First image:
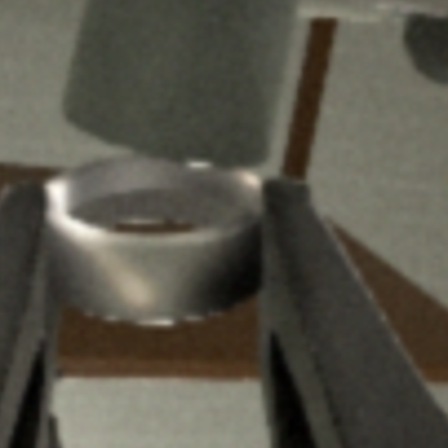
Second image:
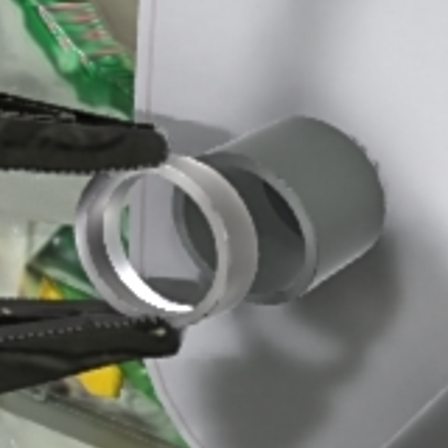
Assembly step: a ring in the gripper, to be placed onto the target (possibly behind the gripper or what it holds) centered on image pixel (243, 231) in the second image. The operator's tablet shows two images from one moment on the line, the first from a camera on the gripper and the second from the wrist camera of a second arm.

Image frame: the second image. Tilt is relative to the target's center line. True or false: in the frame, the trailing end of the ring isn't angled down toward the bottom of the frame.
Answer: True

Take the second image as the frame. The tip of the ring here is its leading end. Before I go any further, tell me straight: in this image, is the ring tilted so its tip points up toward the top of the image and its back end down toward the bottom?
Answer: No

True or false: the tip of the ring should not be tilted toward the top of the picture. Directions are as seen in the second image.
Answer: False

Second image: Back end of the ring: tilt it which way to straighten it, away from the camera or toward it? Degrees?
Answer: Away from the camera, 9°

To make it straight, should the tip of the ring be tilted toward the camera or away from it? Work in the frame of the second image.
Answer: The tip should be tilted 9° toward the camera.

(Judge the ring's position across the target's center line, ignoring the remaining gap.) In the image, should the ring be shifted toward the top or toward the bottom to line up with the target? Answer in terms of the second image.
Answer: Toward the bottom

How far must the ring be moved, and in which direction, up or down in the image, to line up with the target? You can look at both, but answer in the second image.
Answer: 3.5 mm down

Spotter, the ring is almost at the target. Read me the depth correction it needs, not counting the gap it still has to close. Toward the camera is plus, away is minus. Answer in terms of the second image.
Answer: +6.5 mm

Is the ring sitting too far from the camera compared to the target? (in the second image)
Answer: Yes

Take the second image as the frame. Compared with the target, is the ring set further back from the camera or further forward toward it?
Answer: Further back
